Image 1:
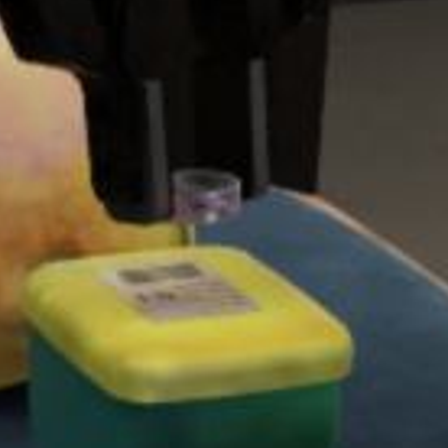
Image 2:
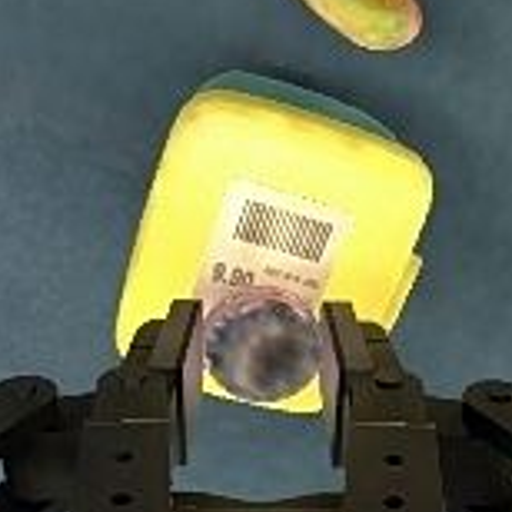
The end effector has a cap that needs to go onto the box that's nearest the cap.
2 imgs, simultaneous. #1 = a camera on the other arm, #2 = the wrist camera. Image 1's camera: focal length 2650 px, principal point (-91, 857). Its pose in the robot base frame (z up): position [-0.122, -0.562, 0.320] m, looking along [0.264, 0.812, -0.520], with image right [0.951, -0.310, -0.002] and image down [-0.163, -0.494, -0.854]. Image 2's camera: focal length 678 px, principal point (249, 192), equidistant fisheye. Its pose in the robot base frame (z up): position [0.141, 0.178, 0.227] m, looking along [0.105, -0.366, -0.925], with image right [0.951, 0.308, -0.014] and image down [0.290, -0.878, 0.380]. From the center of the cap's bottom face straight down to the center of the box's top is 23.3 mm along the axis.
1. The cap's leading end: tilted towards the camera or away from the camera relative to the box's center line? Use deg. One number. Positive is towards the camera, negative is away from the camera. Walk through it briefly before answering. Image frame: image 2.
If it were straight, the cap would be seen about 35° from end-on
It's seen about 30° from end-on
Its tail end leans 35 - 30 = 5° towards the camera, so its leading end points away from the camera
Answer: -5
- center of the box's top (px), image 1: (184, 291)
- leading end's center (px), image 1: (188, 211)
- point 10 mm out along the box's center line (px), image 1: (186, 257)
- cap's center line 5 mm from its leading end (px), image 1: (187, 193)
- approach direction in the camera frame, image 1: [0.00, 0.85, 0.52]
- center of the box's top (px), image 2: (265, 284)
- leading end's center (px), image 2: (261, 337)
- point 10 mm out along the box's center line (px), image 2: (266, 303)
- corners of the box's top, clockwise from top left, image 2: (197, 125), (420, 196), (320, 408), (128, 358)
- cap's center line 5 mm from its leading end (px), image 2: (260, 348)
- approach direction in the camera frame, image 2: [0.01, -0.38, 0.92]
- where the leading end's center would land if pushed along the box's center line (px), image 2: (261, 288)
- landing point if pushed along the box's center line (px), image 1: (183, 294)
